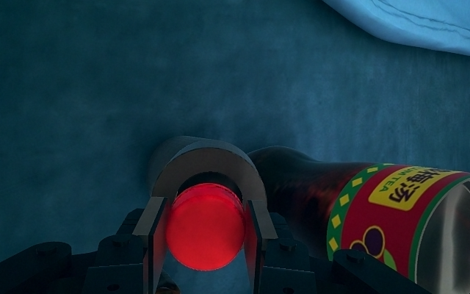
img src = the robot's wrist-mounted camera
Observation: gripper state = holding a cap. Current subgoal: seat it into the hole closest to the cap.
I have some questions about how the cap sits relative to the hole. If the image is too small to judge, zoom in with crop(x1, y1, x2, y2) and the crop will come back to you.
crop(140, 144, 290, 294)
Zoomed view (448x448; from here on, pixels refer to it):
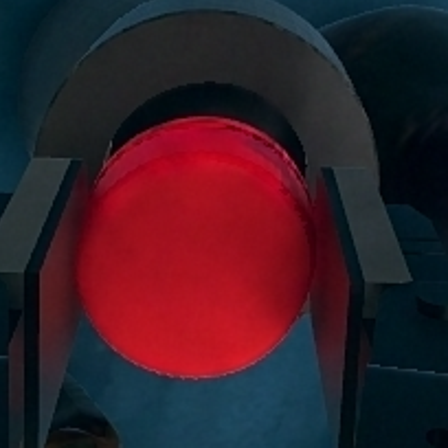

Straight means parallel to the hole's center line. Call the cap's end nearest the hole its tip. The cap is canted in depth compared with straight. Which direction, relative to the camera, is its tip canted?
Toward the camera

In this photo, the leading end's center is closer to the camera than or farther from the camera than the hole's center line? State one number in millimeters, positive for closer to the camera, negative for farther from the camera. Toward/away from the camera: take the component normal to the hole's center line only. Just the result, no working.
-0.3

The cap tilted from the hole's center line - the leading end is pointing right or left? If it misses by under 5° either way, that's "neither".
neither

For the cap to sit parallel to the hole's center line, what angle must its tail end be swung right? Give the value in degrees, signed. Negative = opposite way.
-2
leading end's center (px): (200, 225)
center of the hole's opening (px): (206, 182)
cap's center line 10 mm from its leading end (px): (199, 252)
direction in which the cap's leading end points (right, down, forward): [-0.06, -0.16, 0.98]
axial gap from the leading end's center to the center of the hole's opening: 21.3 mm
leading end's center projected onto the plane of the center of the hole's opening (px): (205, 183)
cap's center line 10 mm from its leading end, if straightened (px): (197, 249)
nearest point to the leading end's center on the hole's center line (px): (201, 223)
